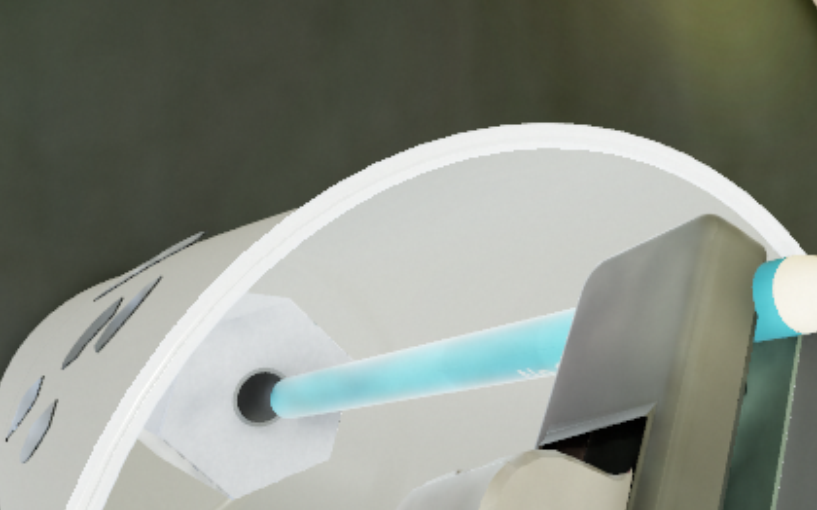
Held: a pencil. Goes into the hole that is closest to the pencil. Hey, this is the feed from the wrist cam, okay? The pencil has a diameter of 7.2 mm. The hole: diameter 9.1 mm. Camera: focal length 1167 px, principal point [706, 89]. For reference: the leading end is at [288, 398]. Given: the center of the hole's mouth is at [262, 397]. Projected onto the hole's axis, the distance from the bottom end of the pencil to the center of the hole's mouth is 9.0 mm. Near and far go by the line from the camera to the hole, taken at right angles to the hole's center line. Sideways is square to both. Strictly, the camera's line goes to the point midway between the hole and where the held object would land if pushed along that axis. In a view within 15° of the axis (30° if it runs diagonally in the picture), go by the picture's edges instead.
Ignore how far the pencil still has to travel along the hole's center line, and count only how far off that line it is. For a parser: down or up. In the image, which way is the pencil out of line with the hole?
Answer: up

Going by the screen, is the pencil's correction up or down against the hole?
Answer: The correction is down on the screen.

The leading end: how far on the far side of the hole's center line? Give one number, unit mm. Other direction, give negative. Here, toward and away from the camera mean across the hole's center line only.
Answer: 1.4

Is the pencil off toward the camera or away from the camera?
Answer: away from the camera

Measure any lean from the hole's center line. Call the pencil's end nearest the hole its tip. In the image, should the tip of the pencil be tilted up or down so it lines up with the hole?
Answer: up

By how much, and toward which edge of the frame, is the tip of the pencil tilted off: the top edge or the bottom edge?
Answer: 9° toward the bottom edge
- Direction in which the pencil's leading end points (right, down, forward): [-0.61, 0.27, 0.75]
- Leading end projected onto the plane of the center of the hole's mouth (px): [272, 393]
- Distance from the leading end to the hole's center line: 1.9 mm
